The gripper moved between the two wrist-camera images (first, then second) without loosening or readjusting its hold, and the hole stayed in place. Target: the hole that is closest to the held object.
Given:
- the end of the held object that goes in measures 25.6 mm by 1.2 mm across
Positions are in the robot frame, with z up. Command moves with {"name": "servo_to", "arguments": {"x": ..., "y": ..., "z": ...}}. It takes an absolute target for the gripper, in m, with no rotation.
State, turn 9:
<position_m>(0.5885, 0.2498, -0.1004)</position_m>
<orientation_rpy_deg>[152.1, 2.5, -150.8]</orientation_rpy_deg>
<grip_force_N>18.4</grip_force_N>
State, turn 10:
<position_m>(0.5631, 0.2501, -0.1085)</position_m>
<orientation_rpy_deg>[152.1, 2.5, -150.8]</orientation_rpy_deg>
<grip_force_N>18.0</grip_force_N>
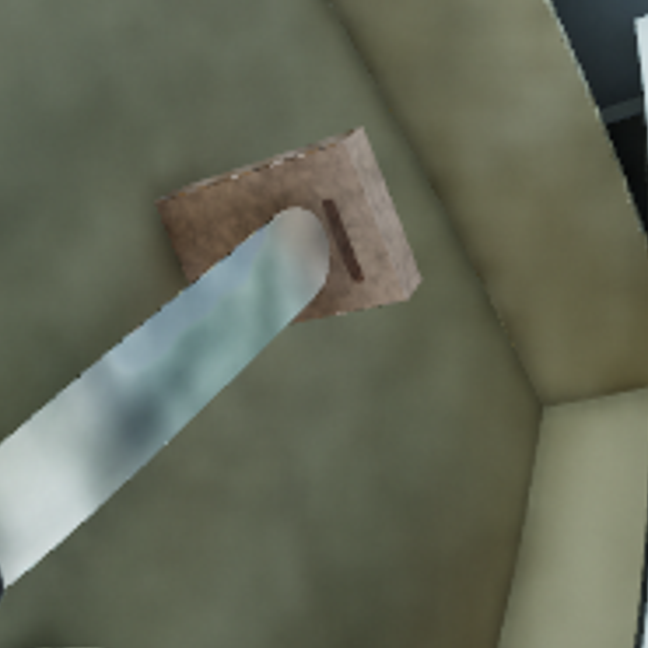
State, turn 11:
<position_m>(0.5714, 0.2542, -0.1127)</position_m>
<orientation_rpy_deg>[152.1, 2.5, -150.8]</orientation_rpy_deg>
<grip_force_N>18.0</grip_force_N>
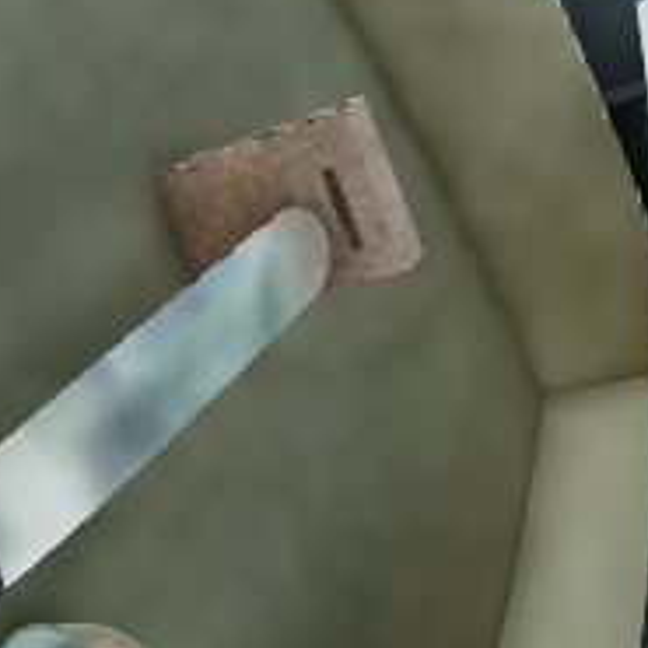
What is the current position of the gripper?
(0.5714, 0.2542, -0.1127)

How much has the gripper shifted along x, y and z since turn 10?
(0.0083, 0.0041, -0.0042)
